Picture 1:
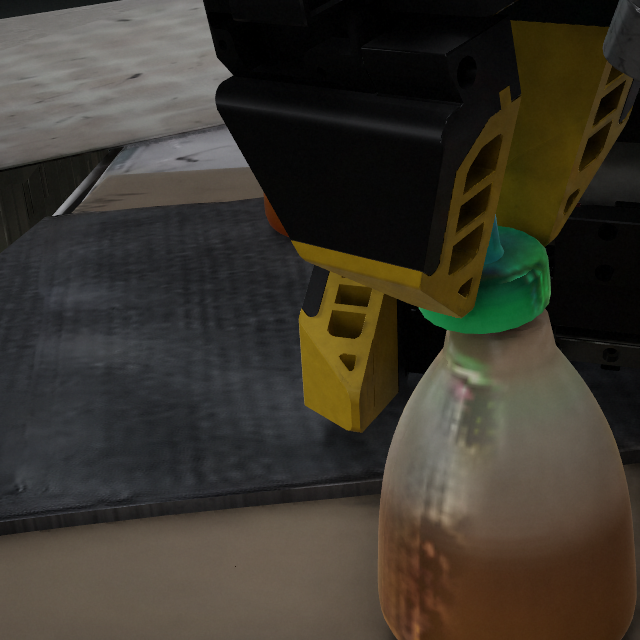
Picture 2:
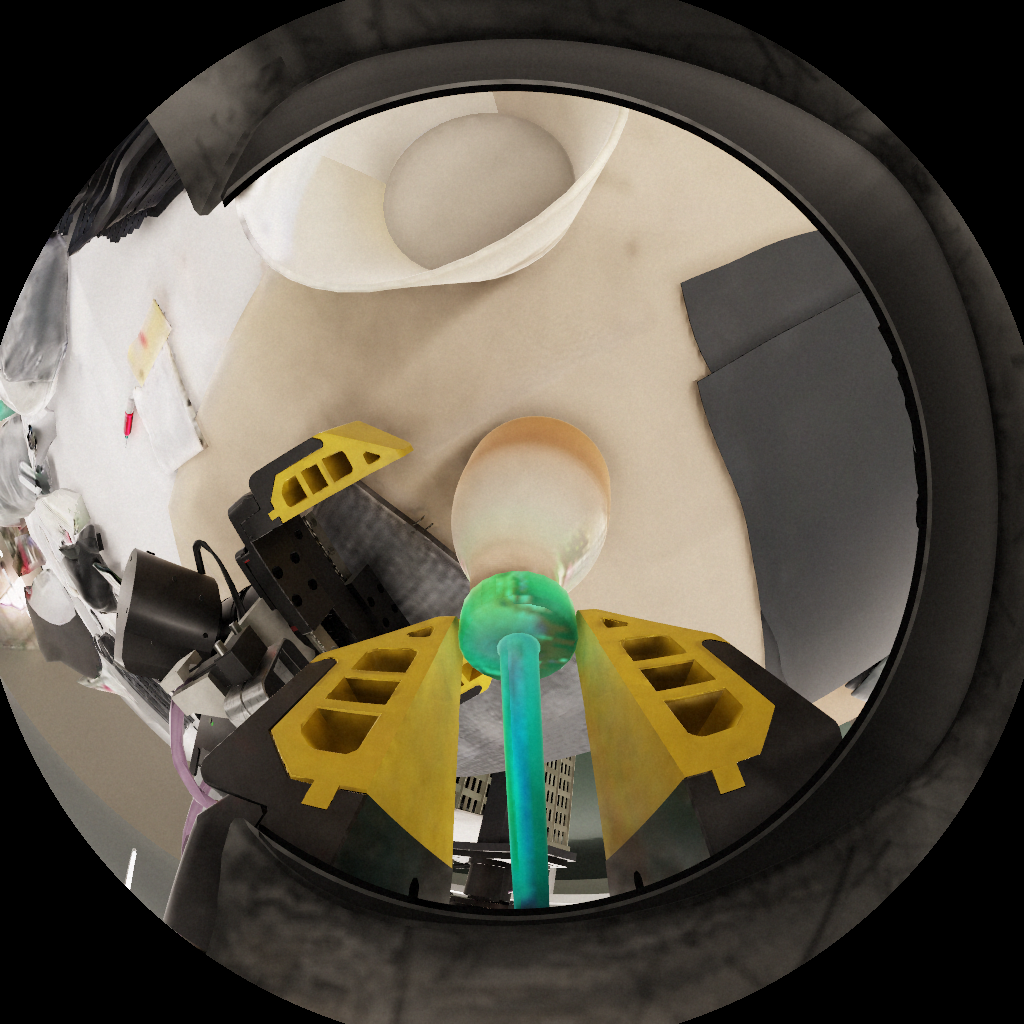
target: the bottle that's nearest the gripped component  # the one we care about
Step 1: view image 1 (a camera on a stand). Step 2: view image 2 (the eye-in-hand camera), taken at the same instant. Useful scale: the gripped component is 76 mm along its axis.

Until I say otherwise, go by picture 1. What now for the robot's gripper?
Tilt the gripped component's rear end 2° to the right and 10° away from the viewer, pivoting on its leading end. Shift the gripped component 3.4 mm to the right and 1.4 mm away from the viewer. Then slide it straight on.
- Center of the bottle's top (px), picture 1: (498, 315)
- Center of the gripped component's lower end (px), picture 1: (483, 299)
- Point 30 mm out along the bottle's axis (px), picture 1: (495, 198)
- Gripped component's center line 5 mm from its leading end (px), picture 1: (482, 281)
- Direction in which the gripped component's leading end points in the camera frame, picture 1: [0.14, 0.83, 0.54]
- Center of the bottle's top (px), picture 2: (509, 599)
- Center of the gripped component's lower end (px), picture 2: (517, 616)
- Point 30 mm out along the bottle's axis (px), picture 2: (488, 682)
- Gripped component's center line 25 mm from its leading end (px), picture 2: (519, 684)
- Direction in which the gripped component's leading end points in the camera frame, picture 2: [0.00, -0.40, 0.92]
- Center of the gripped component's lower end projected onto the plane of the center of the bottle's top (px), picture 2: (520, 605)
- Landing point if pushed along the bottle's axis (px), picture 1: (484, 318)
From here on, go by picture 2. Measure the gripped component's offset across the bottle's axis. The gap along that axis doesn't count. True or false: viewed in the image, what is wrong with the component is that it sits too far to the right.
True
